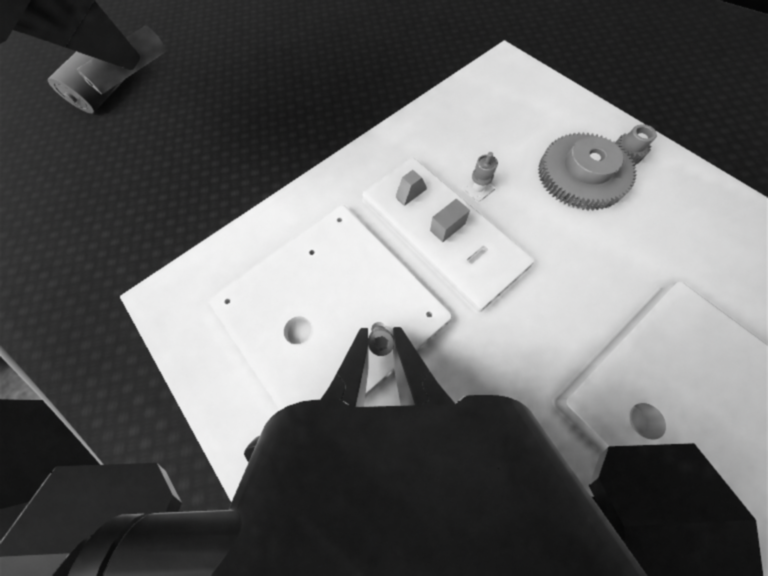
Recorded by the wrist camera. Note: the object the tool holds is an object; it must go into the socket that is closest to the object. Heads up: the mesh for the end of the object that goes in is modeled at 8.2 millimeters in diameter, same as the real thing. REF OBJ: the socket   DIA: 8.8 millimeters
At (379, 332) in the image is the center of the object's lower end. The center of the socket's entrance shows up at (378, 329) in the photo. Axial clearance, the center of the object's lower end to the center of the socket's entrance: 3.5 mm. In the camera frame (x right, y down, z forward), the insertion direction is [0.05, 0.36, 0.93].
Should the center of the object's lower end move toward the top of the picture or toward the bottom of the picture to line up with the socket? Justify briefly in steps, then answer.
Lower end at (379, 332), socket at (378, 329)
Gap along the axis ≈ 3.5 mm
Pushed straight in, it lands at (379, 333)
Its miss has a component of 4.8 px toward the bottom of the picture
Scale that way ≈ 1.65 px/mm
Offset = 4.8 / 1.65 = 2.9 mm
Final answer: Up

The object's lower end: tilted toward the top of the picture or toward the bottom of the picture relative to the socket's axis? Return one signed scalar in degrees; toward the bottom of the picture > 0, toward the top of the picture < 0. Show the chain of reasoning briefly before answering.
Lower end at (379, 332)
20 mm back along its center line: (380, 339)
If it were straight, that would be at (377, 324)
The difference has a component of 15.2 px toward the bottom of the picture
At about 1.88 px/mm, that's 15.2 / 1.88 = 8.1 mm
Its back end leans asin(8.1 / 20) = 24° that way, so its lower end points toward the top of the picture
Final answer: -24

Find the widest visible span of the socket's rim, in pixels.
15 px

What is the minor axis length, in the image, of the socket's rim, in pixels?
14 px

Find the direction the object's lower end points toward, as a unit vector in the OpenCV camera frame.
[-0.04, -0.05, 1.00]
